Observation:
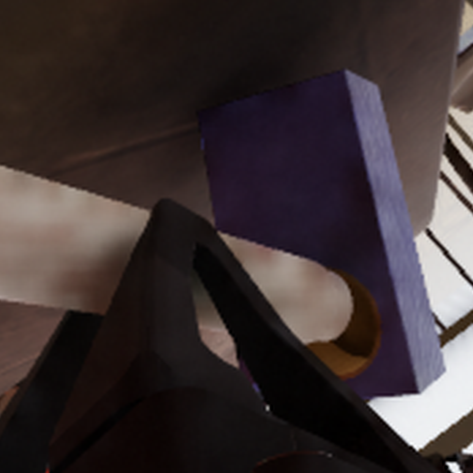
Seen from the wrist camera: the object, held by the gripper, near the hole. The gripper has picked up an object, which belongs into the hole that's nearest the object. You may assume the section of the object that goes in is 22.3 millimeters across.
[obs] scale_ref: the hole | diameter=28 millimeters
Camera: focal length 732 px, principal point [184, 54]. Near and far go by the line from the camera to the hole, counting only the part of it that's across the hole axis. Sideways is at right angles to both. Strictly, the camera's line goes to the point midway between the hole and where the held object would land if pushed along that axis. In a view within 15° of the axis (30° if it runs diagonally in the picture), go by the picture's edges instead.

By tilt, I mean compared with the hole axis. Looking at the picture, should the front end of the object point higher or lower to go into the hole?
higher
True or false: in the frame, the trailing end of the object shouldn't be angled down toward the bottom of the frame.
False
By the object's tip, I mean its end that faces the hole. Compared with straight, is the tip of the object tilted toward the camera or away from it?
The tip is tilted 10° toward the camera.
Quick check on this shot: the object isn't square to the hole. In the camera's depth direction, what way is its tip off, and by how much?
Toward the camera, 10°
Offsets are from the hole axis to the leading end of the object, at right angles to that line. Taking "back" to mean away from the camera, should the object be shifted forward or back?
back
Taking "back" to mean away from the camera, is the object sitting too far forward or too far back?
too far forward
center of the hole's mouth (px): [328, 322]
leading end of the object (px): [325, 305]
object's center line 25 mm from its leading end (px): [271, 293]
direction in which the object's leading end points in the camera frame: [0.69, 0.35, 0.64]
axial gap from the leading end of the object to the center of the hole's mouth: 0.43 cm
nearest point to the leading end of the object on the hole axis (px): [323, 324]
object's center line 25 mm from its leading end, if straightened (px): [291, 315]
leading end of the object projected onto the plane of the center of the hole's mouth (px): [330, 304]
